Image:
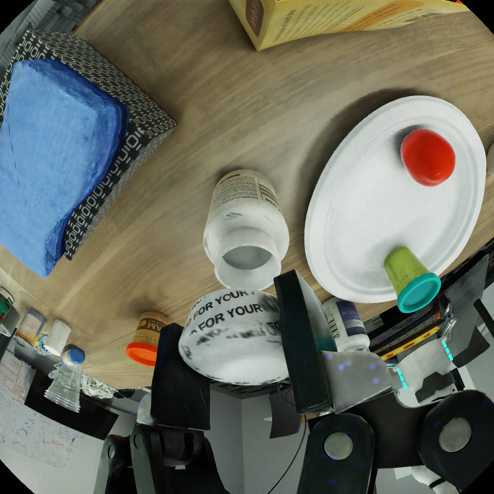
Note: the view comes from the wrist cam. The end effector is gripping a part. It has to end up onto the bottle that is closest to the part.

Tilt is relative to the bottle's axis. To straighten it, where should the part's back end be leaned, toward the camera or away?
It should be leaned away from the camera.
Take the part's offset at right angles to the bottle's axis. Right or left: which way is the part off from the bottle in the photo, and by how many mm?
Left, 2.5 mm
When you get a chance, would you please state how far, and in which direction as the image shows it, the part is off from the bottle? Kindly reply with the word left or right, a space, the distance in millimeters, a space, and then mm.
left 2.5 mm
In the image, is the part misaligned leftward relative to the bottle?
Yes
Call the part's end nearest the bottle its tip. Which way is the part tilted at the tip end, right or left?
Right
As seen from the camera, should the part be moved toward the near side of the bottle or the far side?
far
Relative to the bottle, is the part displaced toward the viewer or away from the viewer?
Toward the viewer
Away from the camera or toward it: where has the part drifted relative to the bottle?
Toward it
